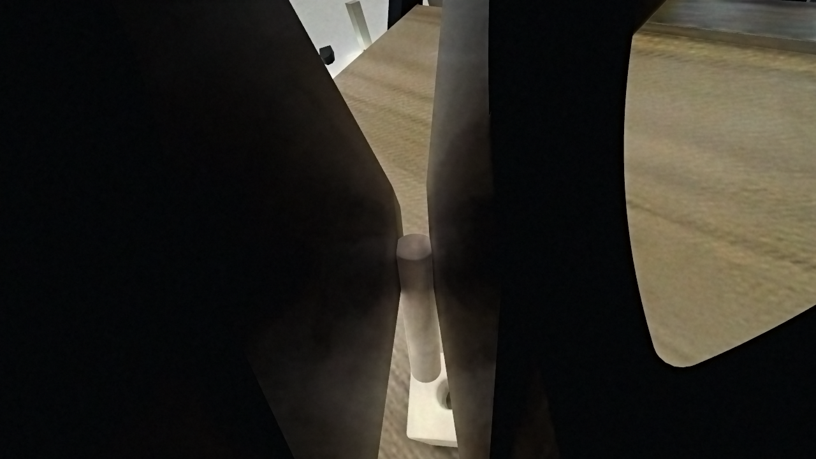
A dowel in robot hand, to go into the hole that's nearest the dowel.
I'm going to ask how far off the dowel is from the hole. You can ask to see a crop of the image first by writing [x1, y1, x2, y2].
[350, 290, 510, 450]
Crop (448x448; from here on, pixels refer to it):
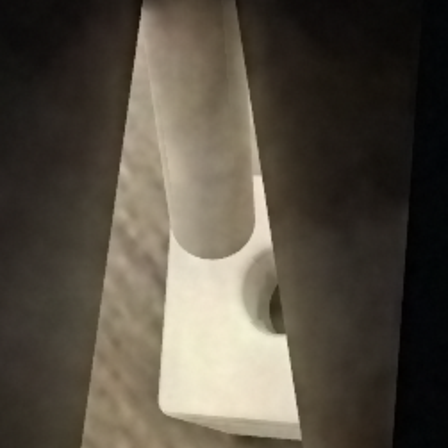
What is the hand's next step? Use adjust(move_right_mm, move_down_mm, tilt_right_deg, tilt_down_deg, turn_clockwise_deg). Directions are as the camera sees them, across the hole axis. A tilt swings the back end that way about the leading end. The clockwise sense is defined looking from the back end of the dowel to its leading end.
adjust(0.1, 2.0, -14, 18, 0)
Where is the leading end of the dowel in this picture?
(212, 221)
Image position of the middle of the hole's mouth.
(278, 289)
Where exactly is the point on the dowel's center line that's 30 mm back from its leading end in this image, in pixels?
(193, 30)
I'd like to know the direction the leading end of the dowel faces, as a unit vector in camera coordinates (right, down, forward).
[0.08, 0.78, 0.61]
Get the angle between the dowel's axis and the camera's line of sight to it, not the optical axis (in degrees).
31°
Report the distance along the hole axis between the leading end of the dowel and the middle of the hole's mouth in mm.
26.8 mm
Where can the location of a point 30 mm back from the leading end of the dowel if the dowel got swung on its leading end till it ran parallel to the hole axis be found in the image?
(104, 134)
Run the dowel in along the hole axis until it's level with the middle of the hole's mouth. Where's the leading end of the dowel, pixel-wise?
(276, 273)
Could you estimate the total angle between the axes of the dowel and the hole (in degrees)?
23°
